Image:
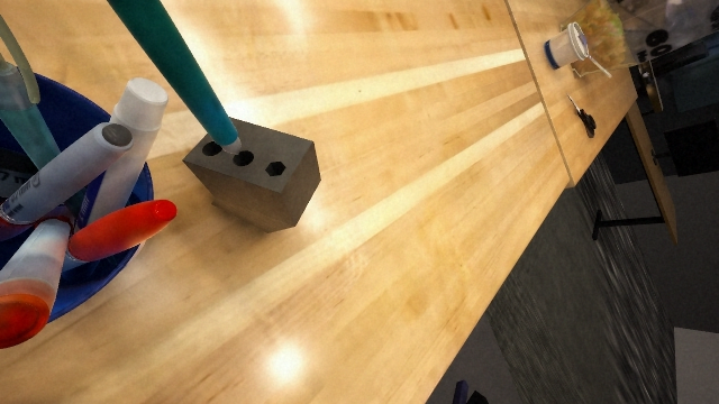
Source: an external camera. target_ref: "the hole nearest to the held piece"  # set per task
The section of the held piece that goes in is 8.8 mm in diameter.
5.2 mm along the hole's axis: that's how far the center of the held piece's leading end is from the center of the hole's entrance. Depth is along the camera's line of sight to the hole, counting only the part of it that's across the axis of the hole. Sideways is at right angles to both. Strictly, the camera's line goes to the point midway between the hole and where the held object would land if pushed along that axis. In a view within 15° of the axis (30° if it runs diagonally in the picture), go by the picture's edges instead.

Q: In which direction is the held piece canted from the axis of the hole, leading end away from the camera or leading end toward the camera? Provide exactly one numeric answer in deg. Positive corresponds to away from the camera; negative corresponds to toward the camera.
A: 9

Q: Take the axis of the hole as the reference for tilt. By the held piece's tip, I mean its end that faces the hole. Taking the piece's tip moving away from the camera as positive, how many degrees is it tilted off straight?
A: 9°
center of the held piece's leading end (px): (237, 154)
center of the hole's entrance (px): (243, 158)
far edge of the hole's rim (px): (239, 151)
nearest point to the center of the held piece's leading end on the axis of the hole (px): (239, 151)
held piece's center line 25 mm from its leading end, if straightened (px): (214, 113)
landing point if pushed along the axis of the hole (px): (241, 160)
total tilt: 10 deg
